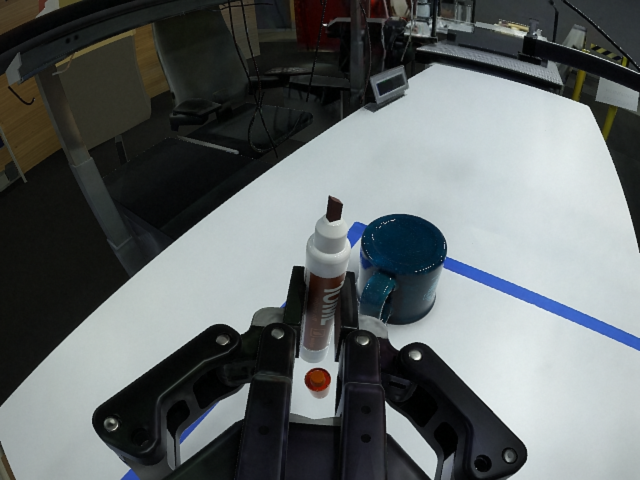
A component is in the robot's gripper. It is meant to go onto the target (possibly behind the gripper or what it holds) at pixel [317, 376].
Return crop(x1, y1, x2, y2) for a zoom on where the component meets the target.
crop(280, 310, 380, 410)
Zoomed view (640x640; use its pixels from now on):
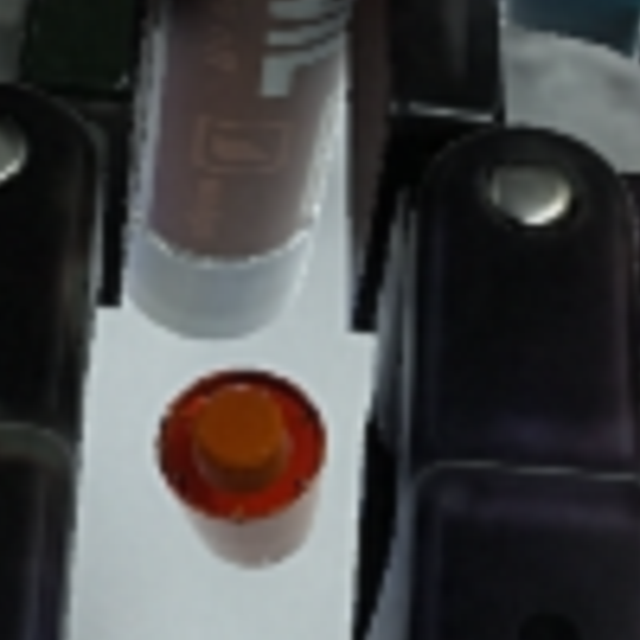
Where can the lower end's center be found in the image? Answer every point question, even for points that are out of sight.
[210, 257]
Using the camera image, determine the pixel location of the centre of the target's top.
[237, 424]
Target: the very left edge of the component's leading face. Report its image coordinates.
[115, 268]
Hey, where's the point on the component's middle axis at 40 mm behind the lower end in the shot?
[245, 34]
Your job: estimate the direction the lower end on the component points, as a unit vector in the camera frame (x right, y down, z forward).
[-0.09, 0.71, 0.70]
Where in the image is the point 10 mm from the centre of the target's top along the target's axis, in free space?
[230, 388]
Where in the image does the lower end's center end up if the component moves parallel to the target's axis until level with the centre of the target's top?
[238, 406]
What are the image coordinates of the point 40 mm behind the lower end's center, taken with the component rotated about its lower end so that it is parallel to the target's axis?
[167, 24]
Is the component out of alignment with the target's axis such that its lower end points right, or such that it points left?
Left
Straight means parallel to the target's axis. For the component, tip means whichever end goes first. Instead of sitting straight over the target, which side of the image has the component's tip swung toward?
Left
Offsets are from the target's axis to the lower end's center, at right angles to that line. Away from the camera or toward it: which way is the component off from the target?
away
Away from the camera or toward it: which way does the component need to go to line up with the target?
toward
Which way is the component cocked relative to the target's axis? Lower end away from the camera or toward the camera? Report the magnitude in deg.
Away, 3 degrees
